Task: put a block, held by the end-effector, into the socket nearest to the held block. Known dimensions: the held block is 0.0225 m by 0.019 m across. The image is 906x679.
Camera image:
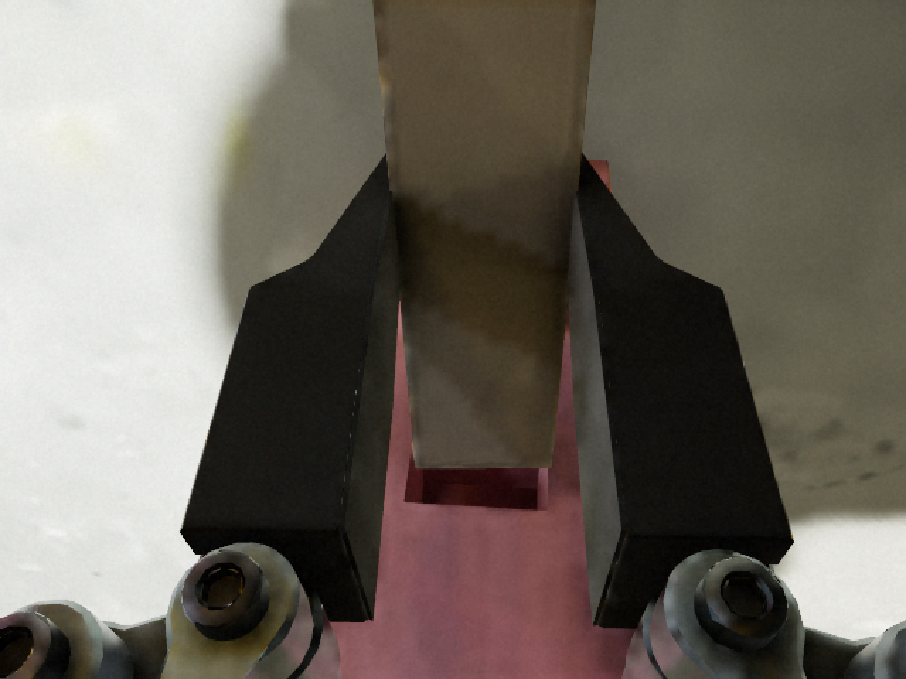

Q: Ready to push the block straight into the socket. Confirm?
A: Not yet. Swing the block's tail end 7° nearer to the camera, pivoting on its leading end. Twist it 4° clockwise, as seen from its tail end. Move the block 2.2 mm further from the camera. Then guide it straight in.
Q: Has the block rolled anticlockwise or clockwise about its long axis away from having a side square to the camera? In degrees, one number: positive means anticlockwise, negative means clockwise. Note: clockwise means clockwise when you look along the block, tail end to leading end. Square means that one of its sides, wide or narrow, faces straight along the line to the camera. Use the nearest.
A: +1
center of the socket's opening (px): [478, 454]
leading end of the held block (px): [482, 426]
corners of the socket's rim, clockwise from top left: [417, 404], [547, 411], [548, 510], [403, 502]
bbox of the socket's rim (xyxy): [403, 404, 548, 510]
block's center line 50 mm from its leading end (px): [482, 161]
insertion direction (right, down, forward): [0.01, 0.69, 0.73]
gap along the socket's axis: 11.6 mm
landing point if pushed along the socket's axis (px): [481, 464]
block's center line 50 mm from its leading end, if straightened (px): [488, 185]
